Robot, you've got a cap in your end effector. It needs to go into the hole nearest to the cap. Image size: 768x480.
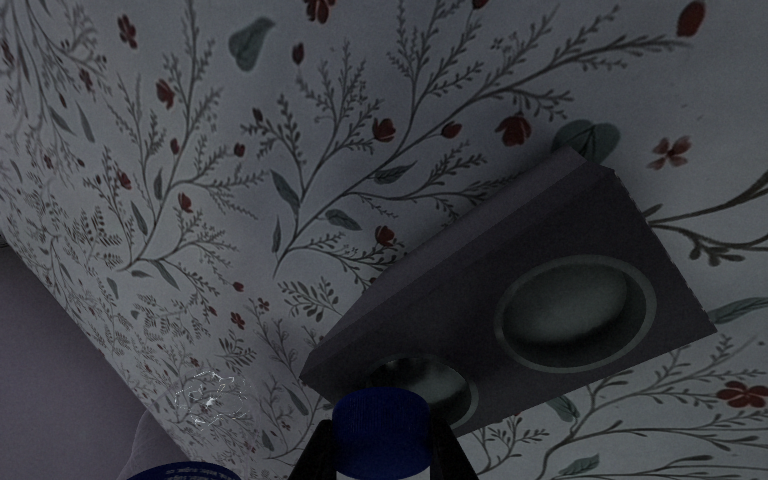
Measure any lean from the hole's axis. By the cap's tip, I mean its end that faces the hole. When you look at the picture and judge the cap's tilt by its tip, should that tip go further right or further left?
The tip should go further right.
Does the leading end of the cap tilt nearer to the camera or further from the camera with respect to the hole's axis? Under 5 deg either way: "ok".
nearer
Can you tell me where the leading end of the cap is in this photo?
(381, 414)
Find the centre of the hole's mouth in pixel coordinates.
(417, 396)
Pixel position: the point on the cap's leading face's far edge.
(380, 438)
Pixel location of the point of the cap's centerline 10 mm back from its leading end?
(382, 451)
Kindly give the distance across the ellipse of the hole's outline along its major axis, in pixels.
106 px
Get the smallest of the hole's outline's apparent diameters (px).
72 px
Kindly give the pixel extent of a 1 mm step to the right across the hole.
3.1
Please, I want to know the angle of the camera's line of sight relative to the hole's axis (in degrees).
53 deg
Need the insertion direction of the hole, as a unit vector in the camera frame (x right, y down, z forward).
[0.11, -0.42, 0.90]
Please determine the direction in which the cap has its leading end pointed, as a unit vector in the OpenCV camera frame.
[-0.03, -0.53, 0.85]
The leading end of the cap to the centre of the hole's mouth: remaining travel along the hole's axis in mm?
7.1 mm
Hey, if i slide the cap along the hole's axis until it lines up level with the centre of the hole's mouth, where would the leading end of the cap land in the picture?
(384, 393)
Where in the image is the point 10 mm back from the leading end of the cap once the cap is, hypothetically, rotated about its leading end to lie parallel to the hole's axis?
(376, 449)
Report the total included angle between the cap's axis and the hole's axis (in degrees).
11 deg
